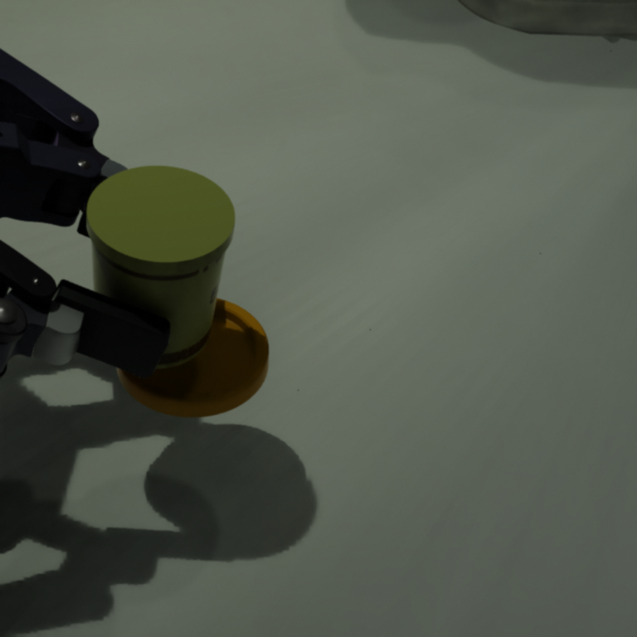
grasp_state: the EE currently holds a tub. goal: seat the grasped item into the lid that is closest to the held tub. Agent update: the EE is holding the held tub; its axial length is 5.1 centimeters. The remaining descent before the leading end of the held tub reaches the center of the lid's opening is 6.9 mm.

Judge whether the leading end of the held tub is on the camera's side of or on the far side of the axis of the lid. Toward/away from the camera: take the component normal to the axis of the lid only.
far side

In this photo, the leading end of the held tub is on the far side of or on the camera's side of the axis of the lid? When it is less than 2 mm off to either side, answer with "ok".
ok

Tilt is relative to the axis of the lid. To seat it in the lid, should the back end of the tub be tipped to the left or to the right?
left

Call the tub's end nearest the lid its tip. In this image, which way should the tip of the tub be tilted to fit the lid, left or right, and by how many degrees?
Right, 4 degrees

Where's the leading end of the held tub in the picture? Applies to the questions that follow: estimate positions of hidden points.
(152, 330)

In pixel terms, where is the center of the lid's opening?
(192, 346)

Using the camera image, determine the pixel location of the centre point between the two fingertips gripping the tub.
(181, 303)

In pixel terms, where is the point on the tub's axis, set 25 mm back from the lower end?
(156, 273)

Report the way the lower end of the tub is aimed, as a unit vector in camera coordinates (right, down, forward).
[-0.10, 0.73, 0.68]

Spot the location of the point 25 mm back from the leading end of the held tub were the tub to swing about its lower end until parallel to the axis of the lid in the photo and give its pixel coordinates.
(150, 274)

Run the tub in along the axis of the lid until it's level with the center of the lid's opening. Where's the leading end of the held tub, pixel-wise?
(153, 345)
